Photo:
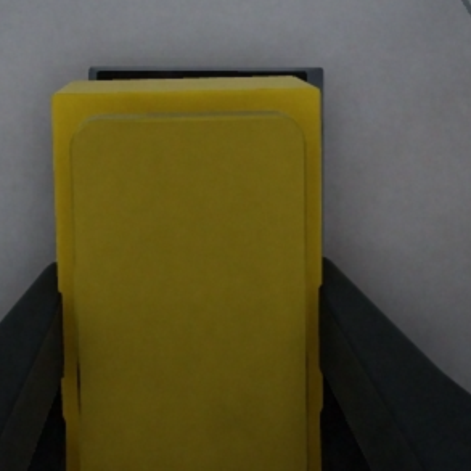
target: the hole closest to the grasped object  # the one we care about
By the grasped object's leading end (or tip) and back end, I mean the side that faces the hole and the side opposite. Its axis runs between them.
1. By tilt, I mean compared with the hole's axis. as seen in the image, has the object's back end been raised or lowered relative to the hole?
it's been lowered.
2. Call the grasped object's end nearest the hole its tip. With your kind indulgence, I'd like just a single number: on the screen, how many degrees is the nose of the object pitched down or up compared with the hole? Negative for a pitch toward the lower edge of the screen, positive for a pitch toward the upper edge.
+6.3°
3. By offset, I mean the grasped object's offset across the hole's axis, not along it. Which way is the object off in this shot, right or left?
It's off to the left.
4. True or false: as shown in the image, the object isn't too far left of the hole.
False
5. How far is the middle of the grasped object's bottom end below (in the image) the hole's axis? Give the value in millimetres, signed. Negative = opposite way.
-0.1
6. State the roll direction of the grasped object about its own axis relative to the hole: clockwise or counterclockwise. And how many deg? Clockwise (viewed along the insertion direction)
1.5° counterclockwise
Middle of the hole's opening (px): (206, 292)
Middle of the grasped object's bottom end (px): (188, 299)
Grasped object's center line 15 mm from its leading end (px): (190, 340)
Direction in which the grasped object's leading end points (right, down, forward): [-0.01, -0.09, 1.00]
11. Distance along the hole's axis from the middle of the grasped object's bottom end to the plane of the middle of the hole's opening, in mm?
Can't tell exactly when looking along the axis: probably 3 to 16 mm. A side view would settle it.
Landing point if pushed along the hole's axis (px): (187, 292)
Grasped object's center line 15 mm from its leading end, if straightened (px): (191, 327)
